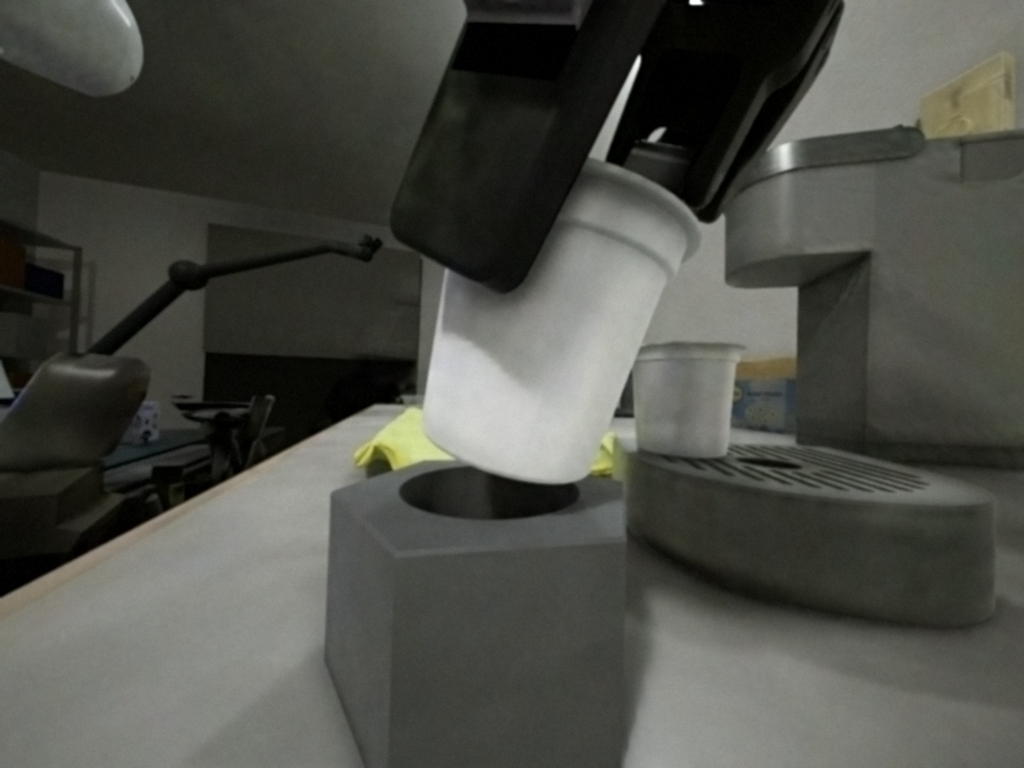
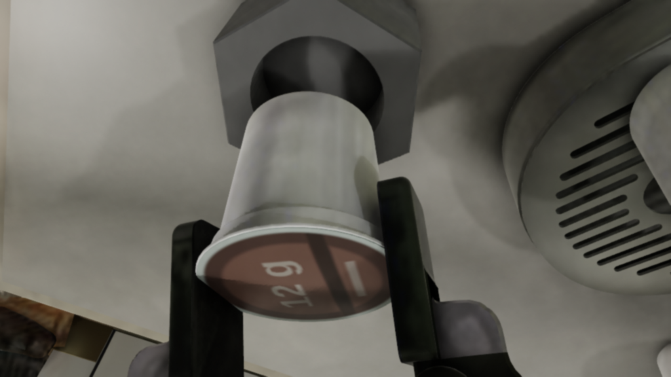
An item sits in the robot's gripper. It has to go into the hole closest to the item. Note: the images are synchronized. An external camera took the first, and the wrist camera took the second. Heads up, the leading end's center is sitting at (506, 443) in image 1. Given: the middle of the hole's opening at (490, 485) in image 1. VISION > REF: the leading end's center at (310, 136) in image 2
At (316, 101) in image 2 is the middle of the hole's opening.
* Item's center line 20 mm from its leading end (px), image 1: (531, 352)
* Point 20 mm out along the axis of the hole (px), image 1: (493, 397)
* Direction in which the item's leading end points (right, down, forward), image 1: [-0.26, 0.96, 0.13]
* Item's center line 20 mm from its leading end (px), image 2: (307, 193)
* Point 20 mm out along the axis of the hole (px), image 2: (308, 137)
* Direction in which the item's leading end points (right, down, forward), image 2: [0.01, -0.80, 0.60]
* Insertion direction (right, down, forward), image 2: [0.08, -0.61, 0.78]
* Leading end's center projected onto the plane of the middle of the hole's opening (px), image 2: (314, 118)
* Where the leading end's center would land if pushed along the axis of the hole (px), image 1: (504, 492)
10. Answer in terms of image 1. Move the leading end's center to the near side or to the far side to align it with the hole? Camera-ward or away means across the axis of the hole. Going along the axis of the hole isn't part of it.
Far side
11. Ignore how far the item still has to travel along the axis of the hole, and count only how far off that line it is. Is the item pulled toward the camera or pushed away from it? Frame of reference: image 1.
pulled
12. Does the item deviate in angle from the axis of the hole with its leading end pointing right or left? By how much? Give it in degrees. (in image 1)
13 degrees left
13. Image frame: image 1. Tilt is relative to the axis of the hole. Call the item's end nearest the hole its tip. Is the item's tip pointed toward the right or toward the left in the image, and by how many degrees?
Toward the left, 13°
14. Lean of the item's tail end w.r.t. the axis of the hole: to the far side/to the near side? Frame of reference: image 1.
Near side
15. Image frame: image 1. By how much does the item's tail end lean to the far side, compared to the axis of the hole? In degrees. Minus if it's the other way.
-9
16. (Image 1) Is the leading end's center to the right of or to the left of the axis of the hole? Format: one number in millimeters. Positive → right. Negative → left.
+3.0
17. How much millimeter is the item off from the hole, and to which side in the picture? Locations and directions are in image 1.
3.0 mm to the right
